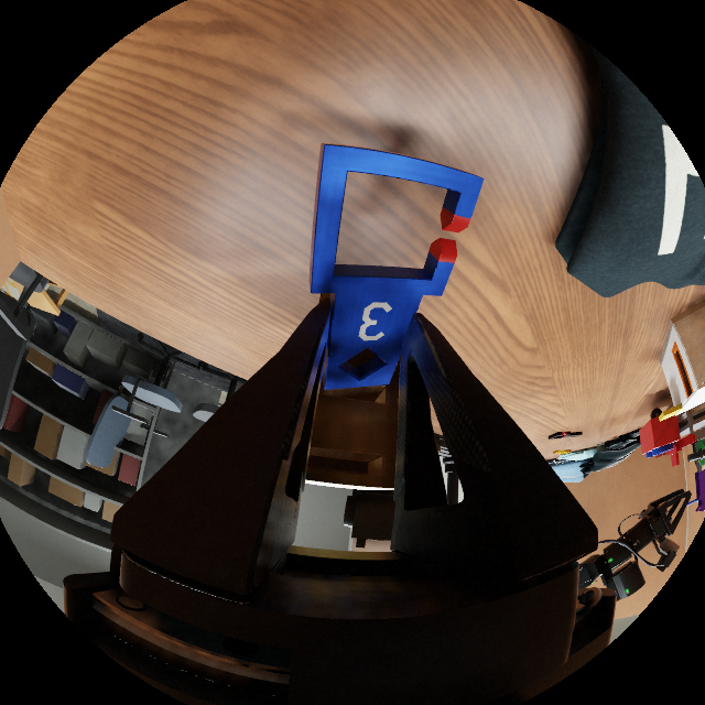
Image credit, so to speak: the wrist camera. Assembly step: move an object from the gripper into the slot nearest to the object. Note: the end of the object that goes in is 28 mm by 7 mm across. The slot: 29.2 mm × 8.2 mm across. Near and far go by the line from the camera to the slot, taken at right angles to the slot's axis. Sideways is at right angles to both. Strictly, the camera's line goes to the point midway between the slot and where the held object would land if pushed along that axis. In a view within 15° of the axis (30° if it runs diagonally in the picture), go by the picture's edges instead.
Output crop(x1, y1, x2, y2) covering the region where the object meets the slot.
crop(200, 100, 580, 480)
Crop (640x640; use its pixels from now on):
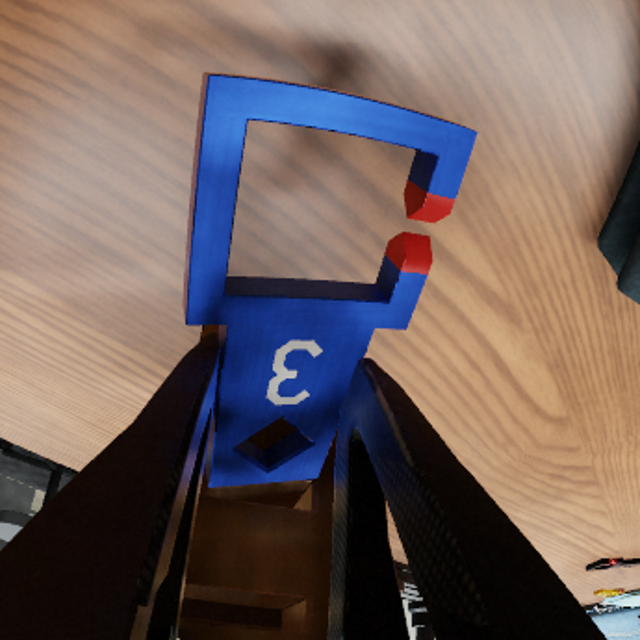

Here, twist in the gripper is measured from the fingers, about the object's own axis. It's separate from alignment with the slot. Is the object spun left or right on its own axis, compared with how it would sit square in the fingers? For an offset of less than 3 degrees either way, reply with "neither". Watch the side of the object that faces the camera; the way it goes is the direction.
right

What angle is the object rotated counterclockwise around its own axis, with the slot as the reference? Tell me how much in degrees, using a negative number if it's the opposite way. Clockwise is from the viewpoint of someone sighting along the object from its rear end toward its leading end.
15

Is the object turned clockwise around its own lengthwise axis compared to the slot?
no

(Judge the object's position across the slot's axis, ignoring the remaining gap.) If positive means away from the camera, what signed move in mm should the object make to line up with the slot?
-3 mm

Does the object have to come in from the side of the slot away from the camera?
Yes

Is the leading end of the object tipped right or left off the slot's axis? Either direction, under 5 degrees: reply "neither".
right

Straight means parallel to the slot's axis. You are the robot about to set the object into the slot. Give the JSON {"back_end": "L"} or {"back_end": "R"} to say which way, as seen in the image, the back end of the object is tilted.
{"back_end": "L"}

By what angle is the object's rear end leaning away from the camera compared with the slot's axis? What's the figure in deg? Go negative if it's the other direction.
13

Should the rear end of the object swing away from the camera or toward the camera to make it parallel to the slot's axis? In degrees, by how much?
toward, 13 degrees

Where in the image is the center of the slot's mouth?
(256, 487)

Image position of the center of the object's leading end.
(262, 472)

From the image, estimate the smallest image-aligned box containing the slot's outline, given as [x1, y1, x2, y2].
[196, 464, 312, 510]

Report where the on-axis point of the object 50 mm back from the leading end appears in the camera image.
(304, 297)

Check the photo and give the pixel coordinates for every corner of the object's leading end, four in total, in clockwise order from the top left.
(204, 465), (310, 457), (318, 479), (208, 488)

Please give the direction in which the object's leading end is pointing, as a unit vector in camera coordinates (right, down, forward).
[-0.14, 0.69, 0.71]

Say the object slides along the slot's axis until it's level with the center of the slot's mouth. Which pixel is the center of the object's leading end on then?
(260, 476)

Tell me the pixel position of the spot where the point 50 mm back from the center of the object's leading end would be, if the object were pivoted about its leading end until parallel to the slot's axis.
(317, 346)
